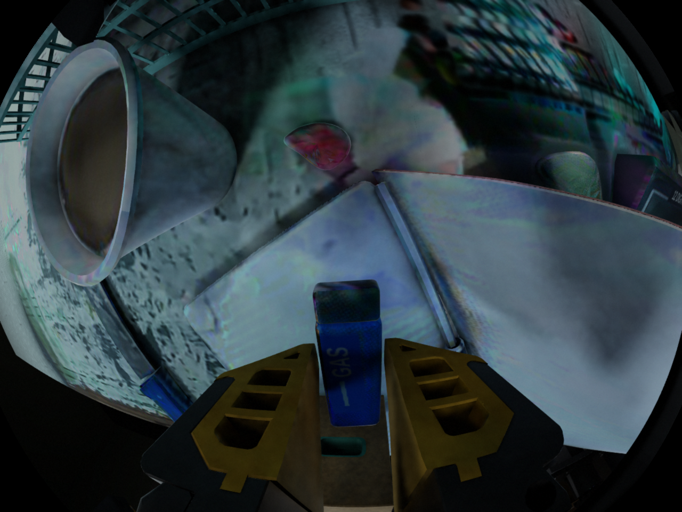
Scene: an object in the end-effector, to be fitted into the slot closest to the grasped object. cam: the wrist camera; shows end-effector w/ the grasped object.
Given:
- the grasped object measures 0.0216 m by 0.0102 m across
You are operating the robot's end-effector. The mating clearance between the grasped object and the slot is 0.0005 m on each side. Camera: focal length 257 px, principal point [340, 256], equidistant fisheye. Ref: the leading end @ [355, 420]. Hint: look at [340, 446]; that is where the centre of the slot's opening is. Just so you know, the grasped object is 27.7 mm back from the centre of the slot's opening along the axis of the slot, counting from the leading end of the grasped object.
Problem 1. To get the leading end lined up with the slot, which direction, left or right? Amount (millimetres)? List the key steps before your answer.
Leading end at [355, 420], slot at [340, 446]
Gap along the axis ≈ 27.7 mm
Pushed straight in, it lands at [355, 449]
Its miss has a component of 15.2 px right
Scale that way ≈ 1.94 px/mm
Offset = 15.2 / 1.94 = 7.8 mm
So: Left, 7.8 mm
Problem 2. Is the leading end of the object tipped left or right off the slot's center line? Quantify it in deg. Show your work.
Leading end at [355, 420]
50 mm back along its center line: [348, 330]
If it were straight, that would be at [352, 330]
The difference has a component of 3.3 px left
At about 3.01 px/mm, that's 3.3 / 3.01 = 1.1 mm
Its back end leans asin(1.1 / 50) = 1° that way, so its leading end points right
So: Right, 1°
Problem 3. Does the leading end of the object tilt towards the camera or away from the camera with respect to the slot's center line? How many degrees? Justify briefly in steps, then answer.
If it were straight, the object would be seen about 36° from end-on
It's seen about 36° from end-on
Its back end leans 36 - 36 = 0°
So: 0°
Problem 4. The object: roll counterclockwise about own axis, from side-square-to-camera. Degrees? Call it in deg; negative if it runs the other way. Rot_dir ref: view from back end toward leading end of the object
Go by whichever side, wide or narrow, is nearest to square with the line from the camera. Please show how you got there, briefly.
Across its leading end, its midline runs from [331, 420] to [378, 418]
Square to the camera, that would run from [331, 421] to [378, 418]
So it's rolled about 1° clockwise
So: -1
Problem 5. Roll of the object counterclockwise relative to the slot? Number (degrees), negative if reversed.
2
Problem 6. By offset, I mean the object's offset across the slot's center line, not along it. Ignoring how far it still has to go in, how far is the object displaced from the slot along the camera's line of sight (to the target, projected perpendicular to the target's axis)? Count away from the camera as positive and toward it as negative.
-2.1 mm
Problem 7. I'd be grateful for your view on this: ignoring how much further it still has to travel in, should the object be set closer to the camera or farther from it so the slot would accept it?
farther
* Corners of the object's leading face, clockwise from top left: [332, 413], [377, 410], [379, 426], [331, 428]
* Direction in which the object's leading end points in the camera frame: [0.07, 0.95, 0.29]
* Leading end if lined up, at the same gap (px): [337, 417]
